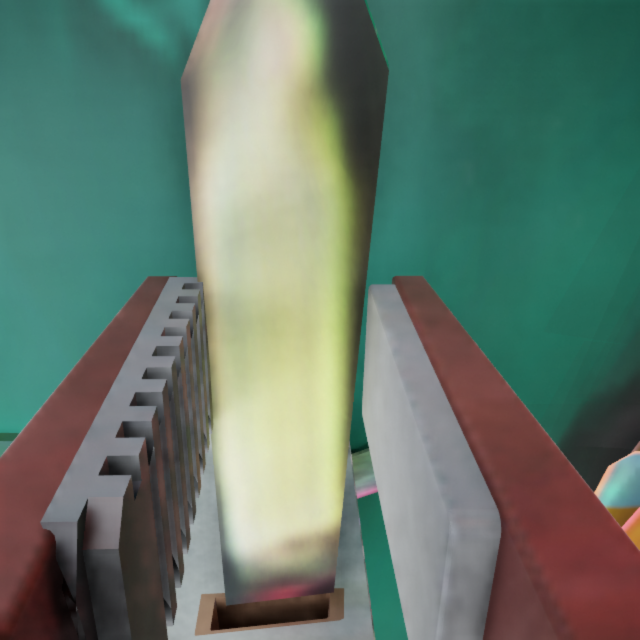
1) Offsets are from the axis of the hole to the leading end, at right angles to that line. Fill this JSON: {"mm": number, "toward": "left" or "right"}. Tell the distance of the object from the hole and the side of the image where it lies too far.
{"mm": 1.6, "toward": "right"}

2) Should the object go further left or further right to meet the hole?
left

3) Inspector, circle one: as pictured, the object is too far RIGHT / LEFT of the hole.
Right

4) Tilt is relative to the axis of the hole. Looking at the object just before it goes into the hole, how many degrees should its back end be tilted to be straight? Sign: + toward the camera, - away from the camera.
+7°

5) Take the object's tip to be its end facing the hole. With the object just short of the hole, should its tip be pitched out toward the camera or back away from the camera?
Back away from the camera

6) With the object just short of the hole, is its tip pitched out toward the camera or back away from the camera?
Out toward the camera

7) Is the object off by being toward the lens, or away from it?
Away from the lens, 2.6 mm.
